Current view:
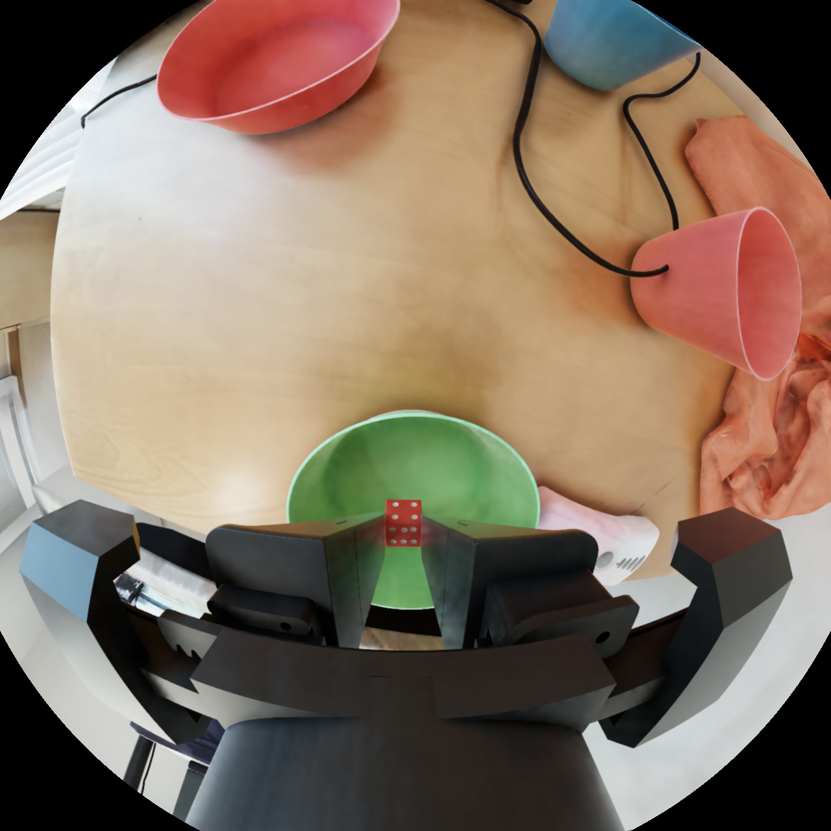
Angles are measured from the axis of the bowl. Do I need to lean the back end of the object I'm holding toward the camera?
Yes.

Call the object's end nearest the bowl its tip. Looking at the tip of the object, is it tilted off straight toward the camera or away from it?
Toward

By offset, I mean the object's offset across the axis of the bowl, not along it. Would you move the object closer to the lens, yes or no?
No

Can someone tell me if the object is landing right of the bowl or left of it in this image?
It's landing left of it.
